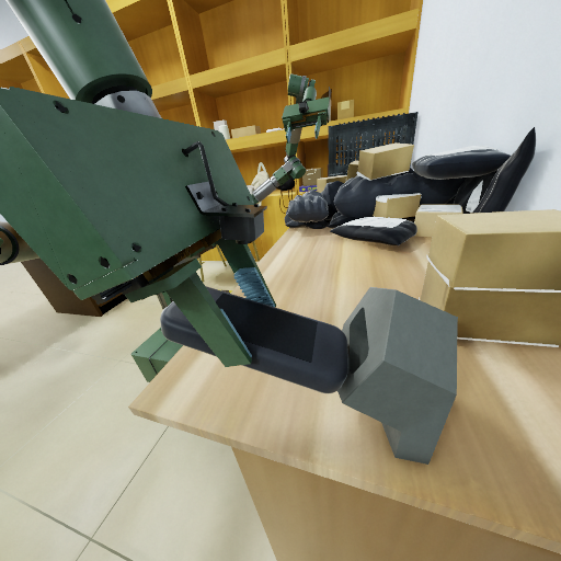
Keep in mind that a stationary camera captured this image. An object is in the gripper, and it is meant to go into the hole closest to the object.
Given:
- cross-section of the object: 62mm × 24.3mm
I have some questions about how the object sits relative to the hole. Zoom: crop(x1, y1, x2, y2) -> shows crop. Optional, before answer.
crop(140, 210, 410, 480)
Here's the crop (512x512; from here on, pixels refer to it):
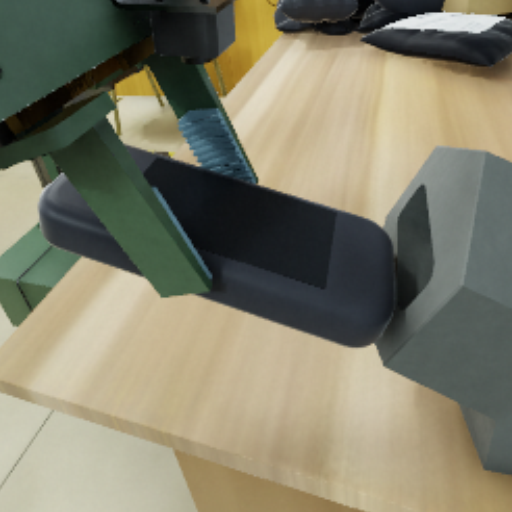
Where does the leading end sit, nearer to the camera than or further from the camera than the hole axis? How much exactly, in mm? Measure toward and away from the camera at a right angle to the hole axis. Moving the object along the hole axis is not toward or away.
Hard to tell from this view: somewhere between 12.0 mm nearer and 1.0 mm nearer. I'd look again from closer, or from another side.
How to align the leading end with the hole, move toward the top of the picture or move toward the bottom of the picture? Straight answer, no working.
up
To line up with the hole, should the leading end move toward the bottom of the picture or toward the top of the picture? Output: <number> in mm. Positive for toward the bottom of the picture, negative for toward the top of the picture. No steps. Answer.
-23.2
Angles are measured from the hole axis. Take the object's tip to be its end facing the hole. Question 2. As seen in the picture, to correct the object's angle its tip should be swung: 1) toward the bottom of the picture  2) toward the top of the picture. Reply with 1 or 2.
1
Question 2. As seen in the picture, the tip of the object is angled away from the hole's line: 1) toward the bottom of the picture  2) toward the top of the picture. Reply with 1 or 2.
2
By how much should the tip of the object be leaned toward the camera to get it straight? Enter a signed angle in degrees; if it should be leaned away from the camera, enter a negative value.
-5°
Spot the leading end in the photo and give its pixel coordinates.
[389, 286]
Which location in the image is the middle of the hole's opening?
[412, 240]
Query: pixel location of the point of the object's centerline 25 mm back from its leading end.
[335, 268]
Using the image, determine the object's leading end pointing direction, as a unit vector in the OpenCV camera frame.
[0.95, 0.28, -0.11]
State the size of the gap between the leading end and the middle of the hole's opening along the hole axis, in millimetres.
3.7
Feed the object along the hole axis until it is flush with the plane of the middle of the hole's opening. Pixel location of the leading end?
[397, 289]
